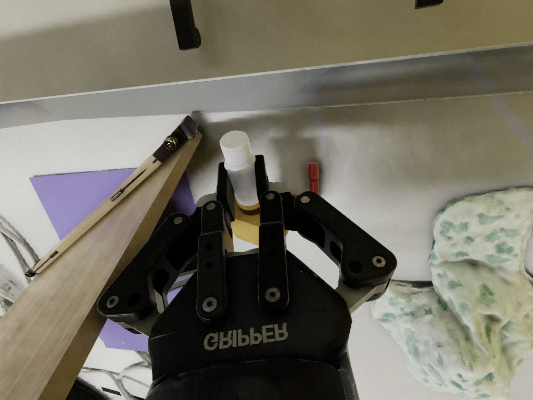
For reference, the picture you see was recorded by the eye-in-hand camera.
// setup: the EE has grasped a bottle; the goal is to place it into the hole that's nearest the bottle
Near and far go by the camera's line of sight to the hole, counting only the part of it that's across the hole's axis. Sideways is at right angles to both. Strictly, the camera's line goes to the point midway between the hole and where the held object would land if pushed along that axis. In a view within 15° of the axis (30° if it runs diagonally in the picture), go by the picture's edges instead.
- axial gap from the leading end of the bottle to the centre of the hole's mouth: 1.7 mm
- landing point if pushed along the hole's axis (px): [251, 201]
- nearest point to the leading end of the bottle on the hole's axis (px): [253, 199]
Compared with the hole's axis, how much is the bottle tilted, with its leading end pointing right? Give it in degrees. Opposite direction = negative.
-7
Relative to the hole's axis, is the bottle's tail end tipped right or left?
right
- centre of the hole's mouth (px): [253, 200]
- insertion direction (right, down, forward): [0.25, 0.55, 0.80]
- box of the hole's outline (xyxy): [237, 187, 270, 215]
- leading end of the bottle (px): [251, 200]
